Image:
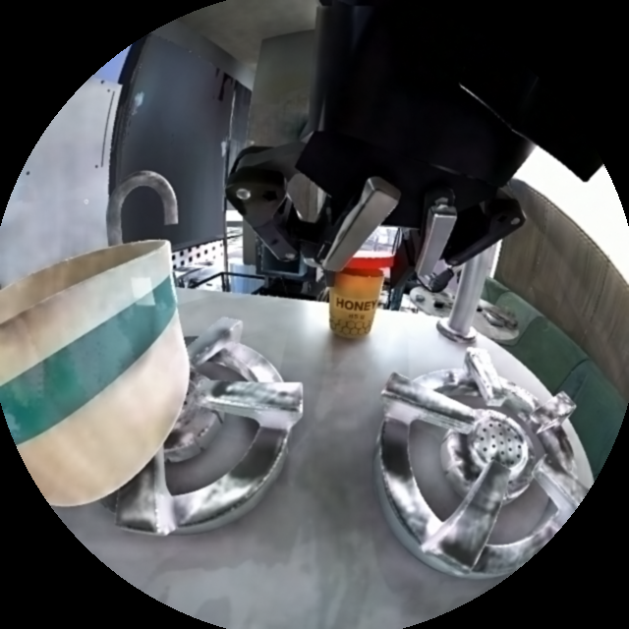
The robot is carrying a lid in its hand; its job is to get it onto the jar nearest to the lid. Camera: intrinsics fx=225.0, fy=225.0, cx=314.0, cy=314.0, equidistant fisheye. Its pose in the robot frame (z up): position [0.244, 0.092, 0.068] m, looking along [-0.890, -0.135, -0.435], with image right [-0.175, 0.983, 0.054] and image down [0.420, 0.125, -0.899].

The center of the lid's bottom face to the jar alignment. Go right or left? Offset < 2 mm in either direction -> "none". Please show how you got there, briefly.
Lower end at (362, 263), jar at (357, 268)
Gap along the axis ≈ 4.9 mm
Pushed straight on, it lands at (361, 269)
Its miss has a component of 4.2 px right
Scale that way ≈ 1.26 px/mm
Offset = 4.2 / 1.26 = 3.3 mm
Answer: Left

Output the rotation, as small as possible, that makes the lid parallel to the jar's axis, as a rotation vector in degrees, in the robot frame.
[-6, 3, 0]

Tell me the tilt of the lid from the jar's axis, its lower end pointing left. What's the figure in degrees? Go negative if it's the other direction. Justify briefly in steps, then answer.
Lower end at (362, 263)
10 mm back along its center line: (362, 250)
If it were straight, that would be at (363, 250)
The difference has a component of 1.3 px left
At about 1.29 px/mm, that's 1.3 / 1.29 = 1.0 mm
Its back end leans asin(1.0 / 10) = 6° that way, so its lower end points right
Answer: -6

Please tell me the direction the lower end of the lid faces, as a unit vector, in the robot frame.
[0.06, 0.10, -0.99]

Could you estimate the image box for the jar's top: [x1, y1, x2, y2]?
[328, 262, 385, 276]

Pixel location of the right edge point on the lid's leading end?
(393, 264)

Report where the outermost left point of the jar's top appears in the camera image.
(328, 265)

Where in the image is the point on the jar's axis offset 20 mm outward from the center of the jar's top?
(359, 243)

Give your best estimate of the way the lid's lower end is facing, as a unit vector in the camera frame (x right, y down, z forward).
[0.03, 0.93, 0.37]
